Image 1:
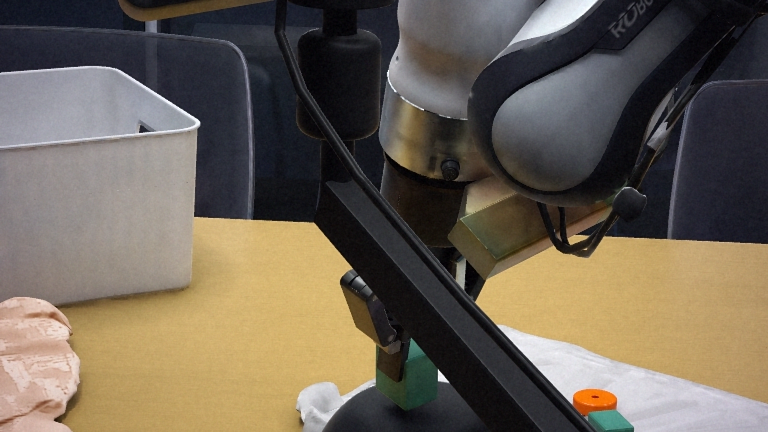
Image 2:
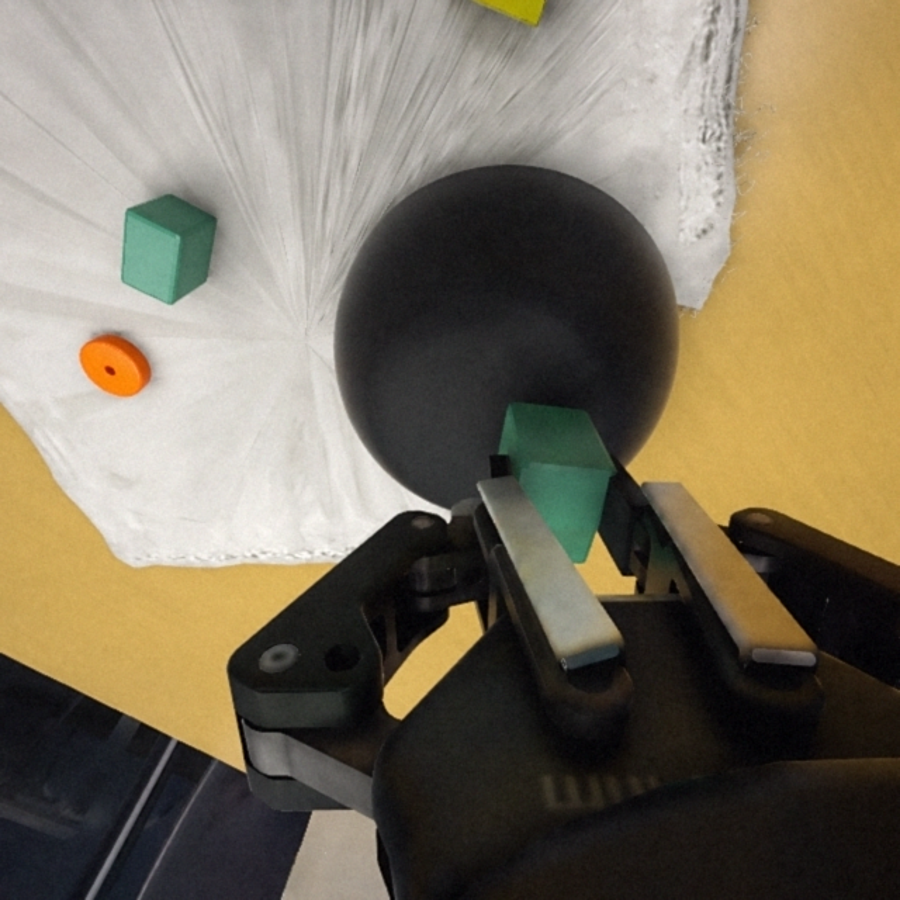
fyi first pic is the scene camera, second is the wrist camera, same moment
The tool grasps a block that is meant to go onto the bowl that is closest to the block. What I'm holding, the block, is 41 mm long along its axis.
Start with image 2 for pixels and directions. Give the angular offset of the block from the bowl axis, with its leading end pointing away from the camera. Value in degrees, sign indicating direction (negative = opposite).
7
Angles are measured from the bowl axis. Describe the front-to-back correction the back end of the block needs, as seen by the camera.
Leaning away from the camera
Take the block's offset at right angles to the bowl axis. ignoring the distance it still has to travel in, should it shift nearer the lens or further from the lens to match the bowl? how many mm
further from the lens, 1.7 mm
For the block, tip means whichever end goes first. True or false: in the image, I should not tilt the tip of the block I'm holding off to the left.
True
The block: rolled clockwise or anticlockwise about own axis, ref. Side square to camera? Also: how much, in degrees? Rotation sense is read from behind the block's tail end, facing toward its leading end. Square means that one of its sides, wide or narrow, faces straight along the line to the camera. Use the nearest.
25° clockwise
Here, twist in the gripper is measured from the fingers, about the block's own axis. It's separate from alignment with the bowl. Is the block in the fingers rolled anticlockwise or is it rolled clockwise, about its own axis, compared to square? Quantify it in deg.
8° clockwise
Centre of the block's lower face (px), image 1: (406,394)
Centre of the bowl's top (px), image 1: (422,403)
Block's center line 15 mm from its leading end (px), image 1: (406,376)
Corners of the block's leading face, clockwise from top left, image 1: (374,388), (406,376), (438,399), (405,412)
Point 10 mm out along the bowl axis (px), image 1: (422,390)
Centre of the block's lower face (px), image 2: (537,448)
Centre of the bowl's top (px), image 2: (490,430)
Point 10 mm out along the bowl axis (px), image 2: (488,445)
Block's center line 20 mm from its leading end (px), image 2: (545,478)
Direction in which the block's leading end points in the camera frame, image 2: [0.00, -0.51, 0.86]
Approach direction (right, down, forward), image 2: [0.14, -0.60, 0.79]
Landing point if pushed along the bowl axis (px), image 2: (537,429)
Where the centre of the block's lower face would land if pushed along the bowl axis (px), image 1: (405,410)
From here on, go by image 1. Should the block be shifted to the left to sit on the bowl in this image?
No
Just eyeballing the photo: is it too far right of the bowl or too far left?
It's too far left.
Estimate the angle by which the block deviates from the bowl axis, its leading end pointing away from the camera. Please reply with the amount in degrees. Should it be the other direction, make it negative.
10
